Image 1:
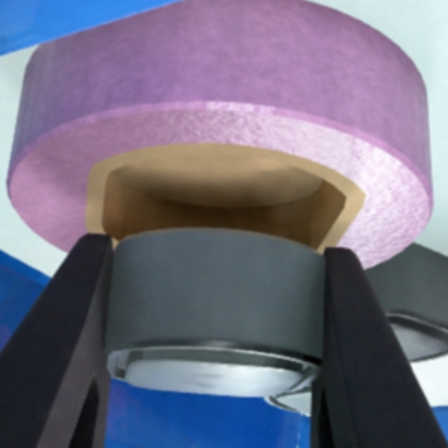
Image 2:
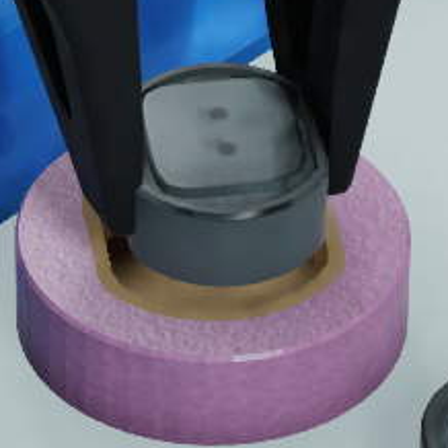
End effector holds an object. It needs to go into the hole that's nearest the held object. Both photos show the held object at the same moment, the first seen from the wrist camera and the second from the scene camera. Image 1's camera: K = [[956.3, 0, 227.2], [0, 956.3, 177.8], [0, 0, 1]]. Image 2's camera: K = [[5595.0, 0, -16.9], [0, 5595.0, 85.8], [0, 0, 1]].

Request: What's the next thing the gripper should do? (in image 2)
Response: Tilt the object's tail end 5 degrees away from the viewer, pivoting on its leading end. Shift the object 2.6 mm away from the viewer. Then push it straight in.
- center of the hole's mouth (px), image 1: [219, 215]
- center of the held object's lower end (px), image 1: [217, 262]
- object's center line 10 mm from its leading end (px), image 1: [212, 347]
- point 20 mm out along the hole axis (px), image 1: [209, 385]
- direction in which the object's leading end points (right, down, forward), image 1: [0.05, -0.93, 0.38]
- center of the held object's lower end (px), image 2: [219, 213]
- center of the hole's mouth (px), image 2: [212, 230]
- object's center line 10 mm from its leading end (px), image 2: [222, 154]
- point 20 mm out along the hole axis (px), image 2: [213, 102]
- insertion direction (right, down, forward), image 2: [0.02, 0.79, 0.61]
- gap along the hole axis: 4.7 mm
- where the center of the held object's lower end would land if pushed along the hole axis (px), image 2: [219, 243]
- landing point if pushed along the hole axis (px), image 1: [219, 225]
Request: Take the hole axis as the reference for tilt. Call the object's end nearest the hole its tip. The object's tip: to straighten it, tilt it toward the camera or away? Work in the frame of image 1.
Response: Away, by 5°.
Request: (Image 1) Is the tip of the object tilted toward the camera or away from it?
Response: toward
